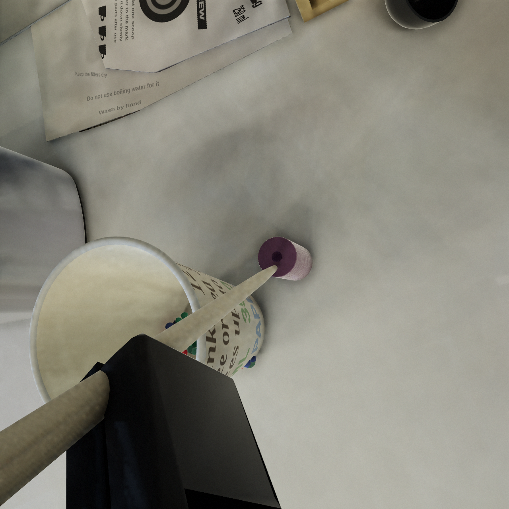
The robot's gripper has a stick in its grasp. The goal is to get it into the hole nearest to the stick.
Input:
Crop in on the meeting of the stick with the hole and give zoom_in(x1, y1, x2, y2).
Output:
zoom_in(230, 230, 330, 330)
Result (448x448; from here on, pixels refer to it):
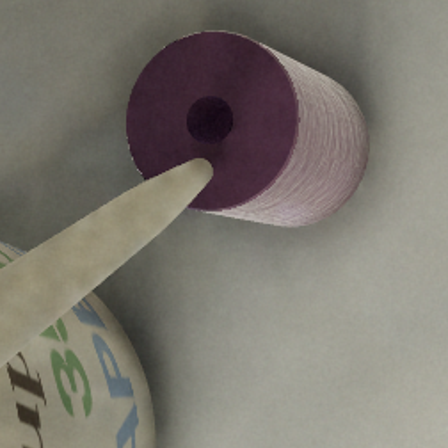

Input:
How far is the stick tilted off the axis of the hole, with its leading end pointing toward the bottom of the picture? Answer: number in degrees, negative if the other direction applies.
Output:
-6

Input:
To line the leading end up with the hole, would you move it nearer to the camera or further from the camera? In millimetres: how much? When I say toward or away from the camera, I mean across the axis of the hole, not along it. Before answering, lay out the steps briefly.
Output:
Leading end at (199, 171), hole at (209, 120)
Gap along the axis ≈ 3.2 mm
Pushed straight in, it lands at (208, 173)
Its miss has a component of 13.2 px nearer to the camera
Scale that way ≈ 7.69 px/mm
Offset = 13.2 / 7.69 = 1.7 mm
Answer: Further, 1.7 mm

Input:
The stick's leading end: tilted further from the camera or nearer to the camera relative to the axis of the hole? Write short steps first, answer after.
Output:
Leading end at (199, 171)
50 mm back along its center line: (135, 217)
If it were straight, that would be at (37, 131)
The difference has a component of 111.7 px nearer to the camera
At about 9.67 px/mm, that's 111.7 / 9.67 = 11.6 mm
Its back end leans asin(11.6 / 50) = 13° that way, so its leading end points further from the camera
Answer: Further
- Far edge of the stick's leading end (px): (186, 167)
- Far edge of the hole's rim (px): (187, 113)
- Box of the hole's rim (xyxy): [186, 95, 233, 144]
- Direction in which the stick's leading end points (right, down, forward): [0.17, -0.06, 0.98]
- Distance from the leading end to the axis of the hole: 6.6 mm
